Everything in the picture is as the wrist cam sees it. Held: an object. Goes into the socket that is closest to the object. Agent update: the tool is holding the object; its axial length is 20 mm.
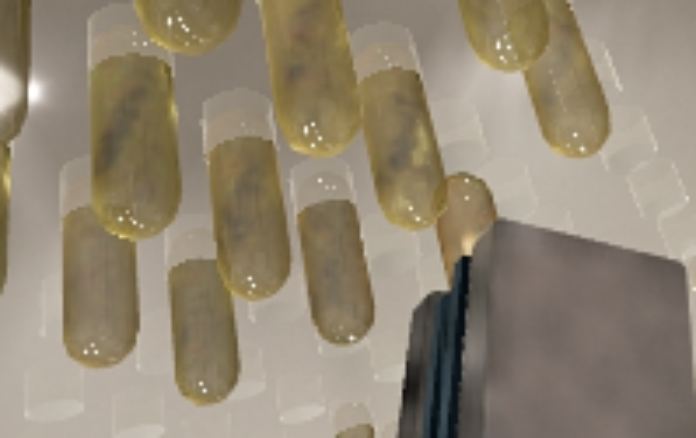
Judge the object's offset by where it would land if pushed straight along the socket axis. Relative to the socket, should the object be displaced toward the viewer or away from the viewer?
Away from the viewer

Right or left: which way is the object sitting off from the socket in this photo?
left
